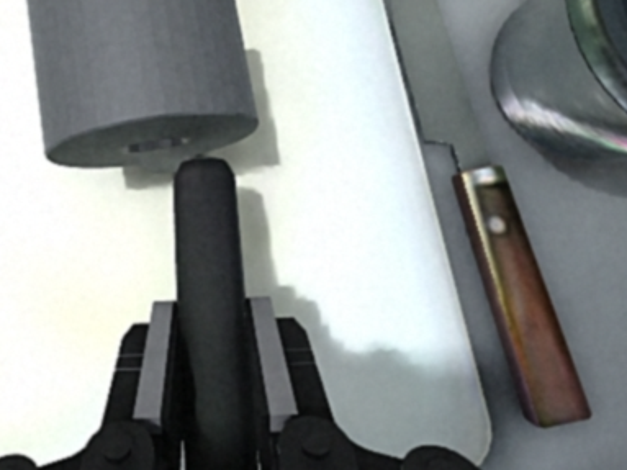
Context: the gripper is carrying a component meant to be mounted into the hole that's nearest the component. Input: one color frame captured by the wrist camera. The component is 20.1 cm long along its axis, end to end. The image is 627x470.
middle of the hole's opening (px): x=154, y=145
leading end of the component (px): x=202, y=161
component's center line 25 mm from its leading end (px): x=208, y=250
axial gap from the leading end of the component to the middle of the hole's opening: 7 mm
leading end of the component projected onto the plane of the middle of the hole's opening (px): x=198, y=136
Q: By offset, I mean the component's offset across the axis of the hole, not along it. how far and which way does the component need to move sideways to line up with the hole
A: 13 mm left
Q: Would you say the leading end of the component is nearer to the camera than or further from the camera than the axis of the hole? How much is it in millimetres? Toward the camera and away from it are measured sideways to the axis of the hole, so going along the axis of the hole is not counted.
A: Unclear from this view: probably between 8 mm nearer and 3 mm further. I'd look again from closer, or from another side.
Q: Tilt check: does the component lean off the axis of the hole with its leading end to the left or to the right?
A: right
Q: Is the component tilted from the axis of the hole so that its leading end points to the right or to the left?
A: right
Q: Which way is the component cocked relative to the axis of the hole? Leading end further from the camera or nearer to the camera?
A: further
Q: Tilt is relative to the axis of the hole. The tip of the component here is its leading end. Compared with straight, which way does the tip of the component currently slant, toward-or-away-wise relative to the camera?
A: Away from the camera
